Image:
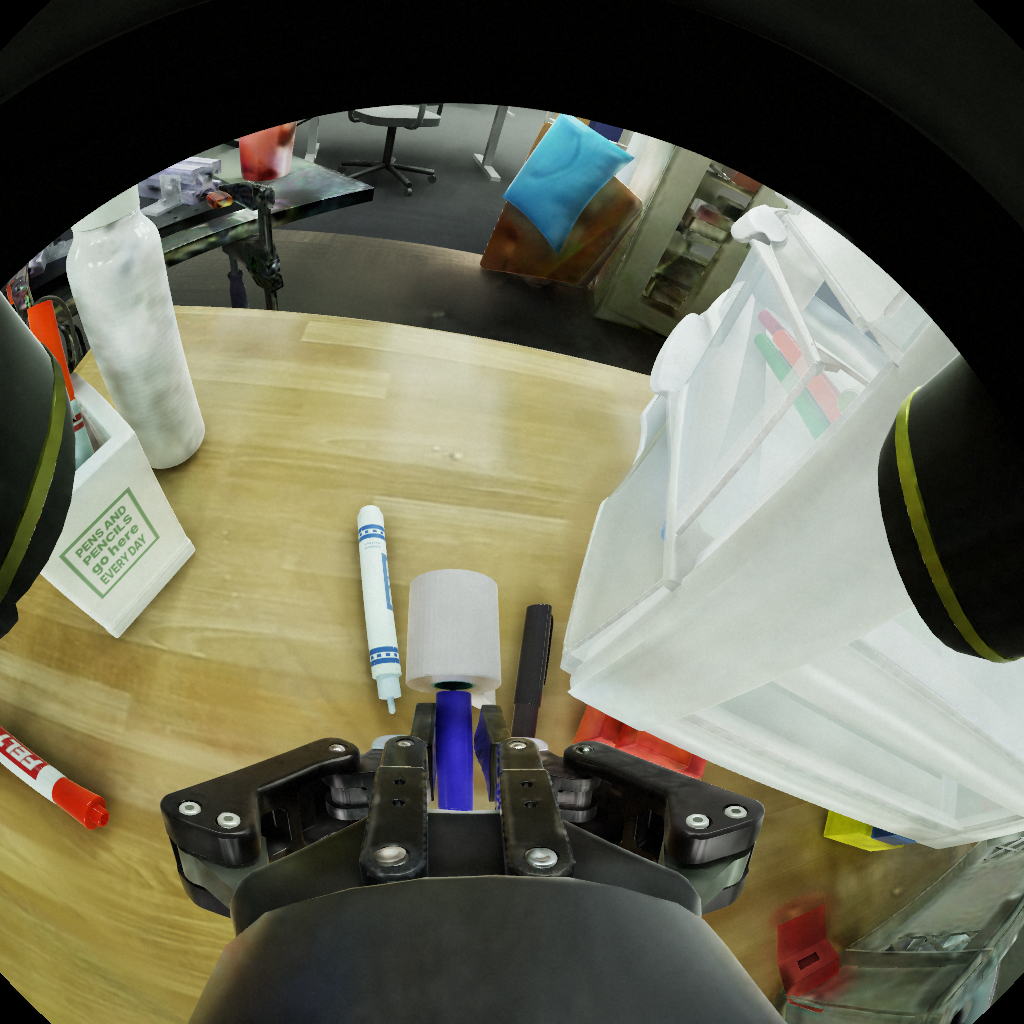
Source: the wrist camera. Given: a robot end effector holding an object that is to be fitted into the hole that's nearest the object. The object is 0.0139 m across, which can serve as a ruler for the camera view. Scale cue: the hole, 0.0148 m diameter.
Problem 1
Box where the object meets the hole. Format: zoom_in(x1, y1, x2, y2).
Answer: zoom_in(340, 640, 550, 850)
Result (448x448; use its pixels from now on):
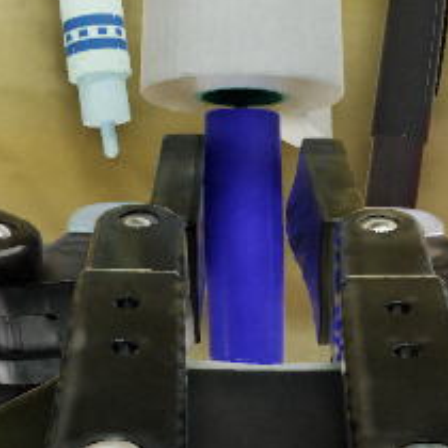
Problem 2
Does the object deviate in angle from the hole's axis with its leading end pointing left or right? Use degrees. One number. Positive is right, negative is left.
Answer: 0
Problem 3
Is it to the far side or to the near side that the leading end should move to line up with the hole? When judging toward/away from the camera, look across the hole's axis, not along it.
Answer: near side
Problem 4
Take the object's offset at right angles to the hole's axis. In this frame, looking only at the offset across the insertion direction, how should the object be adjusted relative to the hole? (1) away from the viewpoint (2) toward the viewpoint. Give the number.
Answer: 2
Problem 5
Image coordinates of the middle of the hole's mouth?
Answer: (242, 97)
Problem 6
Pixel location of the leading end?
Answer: (242, 114)
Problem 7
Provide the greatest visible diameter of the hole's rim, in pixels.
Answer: 83 px
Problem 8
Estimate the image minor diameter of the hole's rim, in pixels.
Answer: 18 px
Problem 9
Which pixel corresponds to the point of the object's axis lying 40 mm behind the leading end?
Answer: (246, 333)
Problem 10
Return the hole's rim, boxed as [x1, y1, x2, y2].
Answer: [200, 88, 283, 106]
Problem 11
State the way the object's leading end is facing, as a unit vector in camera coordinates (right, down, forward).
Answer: [-0.05, -0.83, 0.55]
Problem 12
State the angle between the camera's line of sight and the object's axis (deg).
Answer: 78 degrees
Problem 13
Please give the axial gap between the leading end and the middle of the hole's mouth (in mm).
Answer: 2.4 mm
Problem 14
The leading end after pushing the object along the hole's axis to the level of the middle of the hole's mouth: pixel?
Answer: (242, 101)
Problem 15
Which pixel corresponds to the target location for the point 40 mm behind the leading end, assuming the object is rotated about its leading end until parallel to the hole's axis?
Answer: (245, 333)
